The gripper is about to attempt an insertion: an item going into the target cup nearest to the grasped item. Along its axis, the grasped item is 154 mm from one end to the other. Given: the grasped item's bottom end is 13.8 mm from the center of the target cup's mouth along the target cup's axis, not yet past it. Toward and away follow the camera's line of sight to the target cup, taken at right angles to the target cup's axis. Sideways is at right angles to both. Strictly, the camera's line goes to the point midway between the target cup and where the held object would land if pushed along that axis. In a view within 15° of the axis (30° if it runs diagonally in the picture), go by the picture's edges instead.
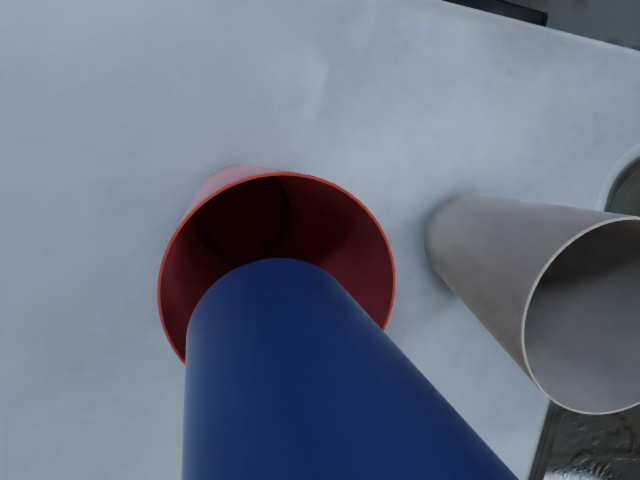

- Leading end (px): (270, 330)
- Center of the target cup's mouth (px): (280, 291)
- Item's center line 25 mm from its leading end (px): (286, 371)
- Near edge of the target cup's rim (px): (235, 183)
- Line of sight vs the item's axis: 35°
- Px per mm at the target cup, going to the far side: 2.5
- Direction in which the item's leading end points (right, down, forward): [-0.27, -0.41, 0.87]
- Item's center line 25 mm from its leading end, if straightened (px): (281, 358)
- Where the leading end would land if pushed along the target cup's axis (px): (265, 316)
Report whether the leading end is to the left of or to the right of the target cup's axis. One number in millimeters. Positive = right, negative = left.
-9.0
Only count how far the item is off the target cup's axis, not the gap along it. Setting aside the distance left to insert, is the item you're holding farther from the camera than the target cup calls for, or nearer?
Farther
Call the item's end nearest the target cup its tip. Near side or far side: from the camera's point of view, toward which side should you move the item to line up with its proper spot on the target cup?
Near side
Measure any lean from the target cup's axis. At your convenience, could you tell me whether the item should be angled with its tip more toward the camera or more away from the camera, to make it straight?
Away
